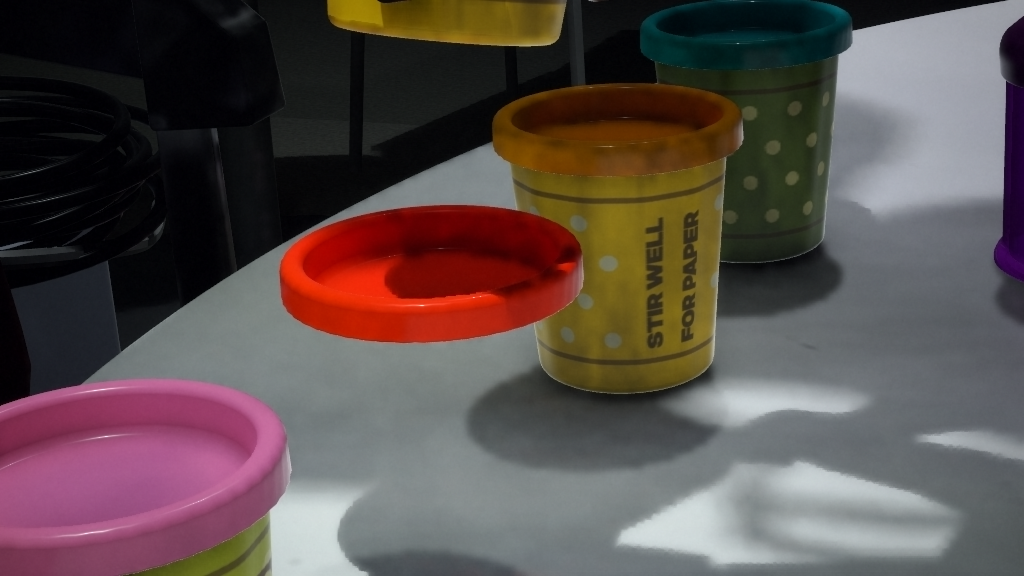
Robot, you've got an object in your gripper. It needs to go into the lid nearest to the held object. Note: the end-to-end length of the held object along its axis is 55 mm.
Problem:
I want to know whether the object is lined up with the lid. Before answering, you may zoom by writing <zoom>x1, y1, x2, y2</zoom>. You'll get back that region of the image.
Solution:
<zoom>190, 0, 760, 570</zoom>
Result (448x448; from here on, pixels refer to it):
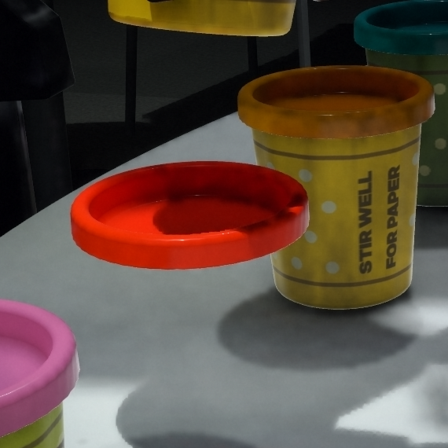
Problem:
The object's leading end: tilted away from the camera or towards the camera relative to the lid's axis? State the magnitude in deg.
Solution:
Towards, 10°
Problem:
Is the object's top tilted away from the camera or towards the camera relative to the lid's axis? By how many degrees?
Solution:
Away, 10°
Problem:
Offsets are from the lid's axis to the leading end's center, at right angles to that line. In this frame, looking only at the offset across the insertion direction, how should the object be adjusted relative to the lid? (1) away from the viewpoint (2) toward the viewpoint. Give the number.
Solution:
1
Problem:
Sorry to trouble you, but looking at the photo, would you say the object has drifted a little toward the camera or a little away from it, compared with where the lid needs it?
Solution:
toward
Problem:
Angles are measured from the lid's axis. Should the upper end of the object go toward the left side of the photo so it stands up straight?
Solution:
Yes
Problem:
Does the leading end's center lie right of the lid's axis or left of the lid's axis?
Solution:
Right
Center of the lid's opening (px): [189, 197]
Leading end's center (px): [198, 28]
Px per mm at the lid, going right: 4.7
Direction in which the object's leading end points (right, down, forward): [-0.10, 0.98, 0.18]
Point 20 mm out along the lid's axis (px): [182, 108]
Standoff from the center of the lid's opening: 37.8 mm
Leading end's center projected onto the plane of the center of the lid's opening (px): [211, 202]
